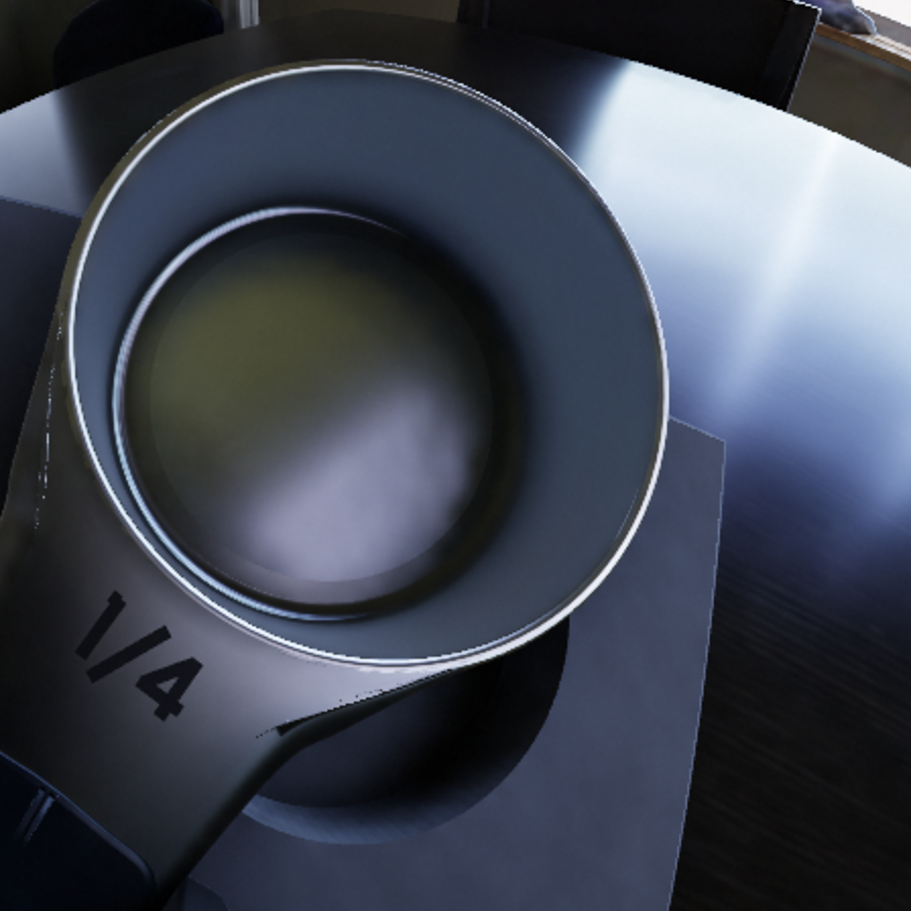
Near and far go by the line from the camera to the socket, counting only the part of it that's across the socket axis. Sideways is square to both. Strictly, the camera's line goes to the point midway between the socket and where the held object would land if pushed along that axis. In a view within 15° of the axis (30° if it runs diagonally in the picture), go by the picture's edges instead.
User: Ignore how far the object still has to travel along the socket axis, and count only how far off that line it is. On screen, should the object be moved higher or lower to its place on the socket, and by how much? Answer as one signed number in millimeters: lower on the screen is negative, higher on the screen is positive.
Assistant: -26 mm
